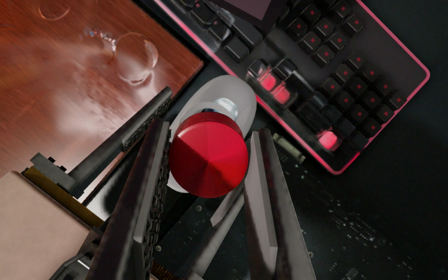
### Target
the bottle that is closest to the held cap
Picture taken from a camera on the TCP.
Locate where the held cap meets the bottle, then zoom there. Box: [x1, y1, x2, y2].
[120, 50, 290, 220]
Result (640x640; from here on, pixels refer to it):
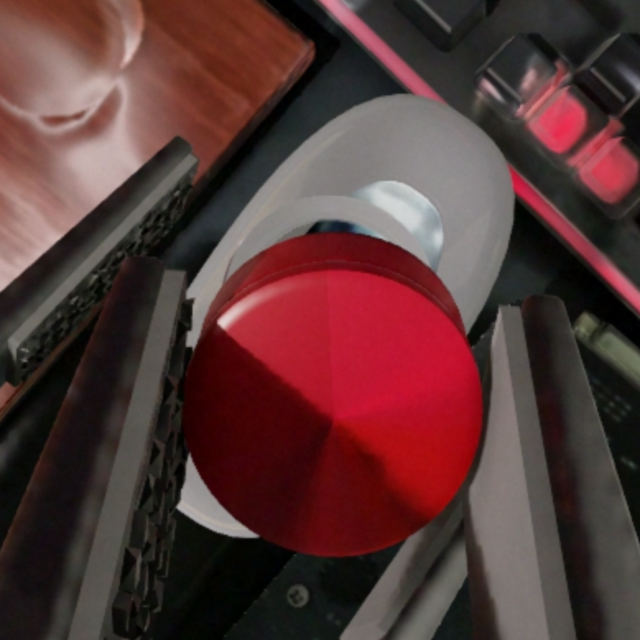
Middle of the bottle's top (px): [330, 301]
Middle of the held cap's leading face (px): [334, 365]
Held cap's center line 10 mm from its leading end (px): [334, 393]
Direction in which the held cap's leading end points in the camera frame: [-0.05, -0.27, 0.96]
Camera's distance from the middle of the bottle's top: 13.3 cm
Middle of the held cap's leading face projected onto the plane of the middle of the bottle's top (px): [334, 364]
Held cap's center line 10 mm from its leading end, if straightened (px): [336, 367]
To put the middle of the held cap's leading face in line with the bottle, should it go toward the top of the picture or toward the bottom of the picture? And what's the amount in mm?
7.4 mm up
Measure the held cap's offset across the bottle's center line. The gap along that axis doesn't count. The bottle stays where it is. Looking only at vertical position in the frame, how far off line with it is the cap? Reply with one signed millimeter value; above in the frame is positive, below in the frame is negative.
-7.4 mm
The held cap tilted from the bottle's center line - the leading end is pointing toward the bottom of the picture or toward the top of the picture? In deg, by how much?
16.1 degrees up
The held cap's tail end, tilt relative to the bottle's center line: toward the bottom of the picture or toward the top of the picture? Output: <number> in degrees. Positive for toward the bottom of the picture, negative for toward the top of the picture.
16.1
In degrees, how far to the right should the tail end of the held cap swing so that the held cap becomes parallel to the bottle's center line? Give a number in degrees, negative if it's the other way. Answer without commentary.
0.8
